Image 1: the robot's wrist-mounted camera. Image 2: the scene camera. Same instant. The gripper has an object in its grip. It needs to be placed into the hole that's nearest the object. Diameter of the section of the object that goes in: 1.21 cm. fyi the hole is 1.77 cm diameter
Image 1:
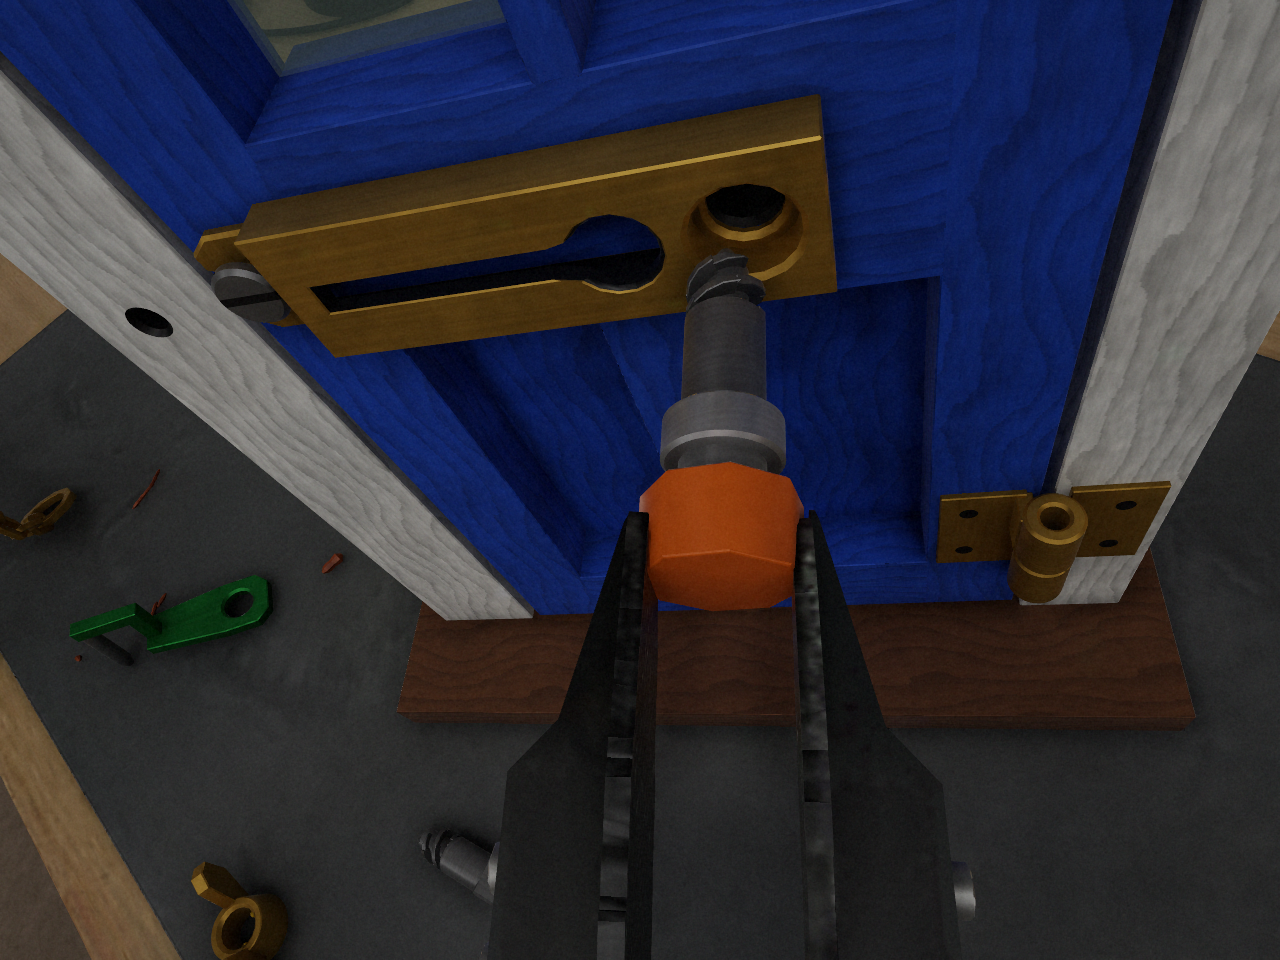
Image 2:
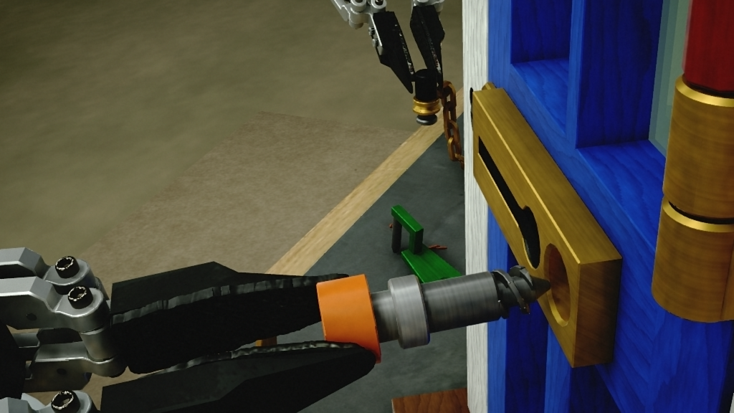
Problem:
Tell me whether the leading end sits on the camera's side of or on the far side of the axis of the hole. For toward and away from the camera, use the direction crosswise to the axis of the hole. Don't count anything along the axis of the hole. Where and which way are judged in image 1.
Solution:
far side
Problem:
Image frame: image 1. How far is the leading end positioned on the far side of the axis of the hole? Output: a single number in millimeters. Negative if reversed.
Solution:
2.7
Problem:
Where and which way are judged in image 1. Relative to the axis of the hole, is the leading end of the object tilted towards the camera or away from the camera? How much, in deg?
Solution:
3.7 degrees towards
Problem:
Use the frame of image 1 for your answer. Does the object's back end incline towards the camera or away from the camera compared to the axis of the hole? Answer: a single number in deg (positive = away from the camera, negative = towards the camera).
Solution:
3.7
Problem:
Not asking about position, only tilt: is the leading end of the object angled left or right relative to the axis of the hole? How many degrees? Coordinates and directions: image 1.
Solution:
0.5 degrees left
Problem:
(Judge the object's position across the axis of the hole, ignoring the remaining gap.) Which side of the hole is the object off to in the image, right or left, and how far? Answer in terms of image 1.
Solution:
Left, 2.8 mm
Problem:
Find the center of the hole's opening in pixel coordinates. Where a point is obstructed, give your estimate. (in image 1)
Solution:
[744, 234]
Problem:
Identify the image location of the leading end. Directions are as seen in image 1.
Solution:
[726, 252]
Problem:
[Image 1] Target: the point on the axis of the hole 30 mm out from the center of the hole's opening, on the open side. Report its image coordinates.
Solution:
[742, 389]
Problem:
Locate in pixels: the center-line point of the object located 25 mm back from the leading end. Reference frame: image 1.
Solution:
[723, 384]
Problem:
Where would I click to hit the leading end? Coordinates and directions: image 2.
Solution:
[549, 284]
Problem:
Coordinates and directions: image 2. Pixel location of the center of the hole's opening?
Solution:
[558, 284]
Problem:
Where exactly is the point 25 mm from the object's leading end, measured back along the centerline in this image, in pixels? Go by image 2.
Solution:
[448, 304]
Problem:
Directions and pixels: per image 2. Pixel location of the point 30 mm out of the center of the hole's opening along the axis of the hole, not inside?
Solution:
[433, 302]
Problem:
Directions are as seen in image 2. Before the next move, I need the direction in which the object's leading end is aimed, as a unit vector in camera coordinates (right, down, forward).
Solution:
[0.98, -0.18, 0.05]
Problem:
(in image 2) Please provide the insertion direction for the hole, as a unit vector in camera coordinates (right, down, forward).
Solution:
[0.99, -0.13, 0.08]
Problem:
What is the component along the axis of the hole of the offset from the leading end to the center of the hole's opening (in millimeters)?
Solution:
0.9
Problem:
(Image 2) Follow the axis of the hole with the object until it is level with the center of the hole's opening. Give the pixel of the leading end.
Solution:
[553, 284]
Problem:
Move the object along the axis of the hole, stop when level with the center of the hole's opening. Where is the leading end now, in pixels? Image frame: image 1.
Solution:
[726, 248]
